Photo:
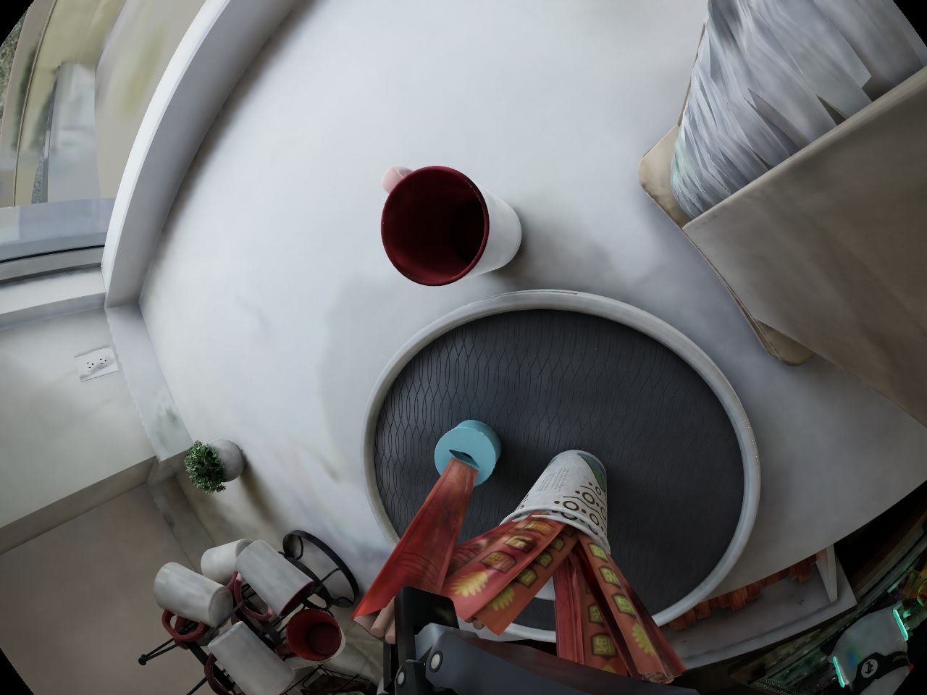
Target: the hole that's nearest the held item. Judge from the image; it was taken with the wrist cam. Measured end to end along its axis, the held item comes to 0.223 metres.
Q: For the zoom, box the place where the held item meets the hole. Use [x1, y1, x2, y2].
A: [410, 440, 510, 540]
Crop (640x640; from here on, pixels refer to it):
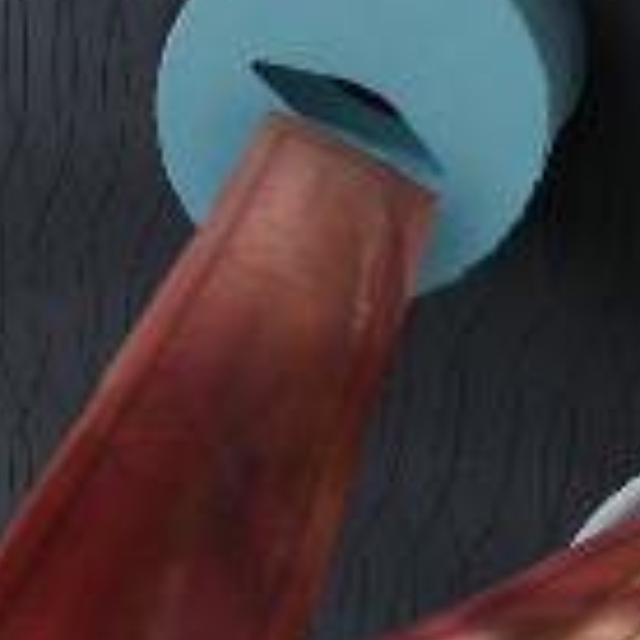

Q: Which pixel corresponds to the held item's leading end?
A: (355, 150)

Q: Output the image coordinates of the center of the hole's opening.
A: (350, 114)

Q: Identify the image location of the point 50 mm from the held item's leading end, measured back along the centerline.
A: (304, 266)

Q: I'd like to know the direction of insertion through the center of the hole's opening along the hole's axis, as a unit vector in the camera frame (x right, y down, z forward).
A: [0.15, 0.11, 0.98]

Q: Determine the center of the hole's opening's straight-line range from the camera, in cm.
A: 33.3 cm

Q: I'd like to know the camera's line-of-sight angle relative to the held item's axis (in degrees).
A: 17°

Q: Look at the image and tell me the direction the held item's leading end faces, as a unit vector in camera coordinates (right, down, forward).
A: [0.12, 0.03, 0.99]

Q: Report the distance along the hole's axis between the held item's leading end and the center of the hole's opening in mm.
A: Unclear when looking along the axis: roughly 0 to 21 mm. A side view would help.

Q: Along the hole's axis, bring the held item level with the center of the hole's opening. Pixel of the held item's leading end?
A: (357, 147)

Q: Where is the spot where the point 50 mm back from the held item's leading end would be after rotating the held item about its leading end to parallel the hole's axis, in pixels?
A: (293, 233)

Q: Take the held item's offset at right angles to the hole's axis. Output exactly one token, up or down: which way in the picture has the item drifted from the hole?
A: down

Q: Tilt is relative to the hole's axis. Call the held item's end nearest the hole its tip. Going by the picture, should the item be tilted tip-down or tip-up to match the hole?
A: tip-down

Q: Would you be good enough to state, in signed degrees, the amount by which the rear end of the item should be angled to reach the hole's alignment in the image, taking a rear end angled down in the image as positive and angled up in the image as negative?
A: -5°

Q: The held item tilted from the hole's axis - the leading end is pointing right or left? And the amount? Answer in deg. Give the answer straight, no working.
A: Left, 1°

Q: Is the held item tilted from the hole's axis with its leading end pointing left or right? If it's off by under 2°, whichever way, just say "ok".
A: ok

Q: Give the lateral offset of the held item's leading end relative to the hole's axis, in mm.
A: 4.7 mm
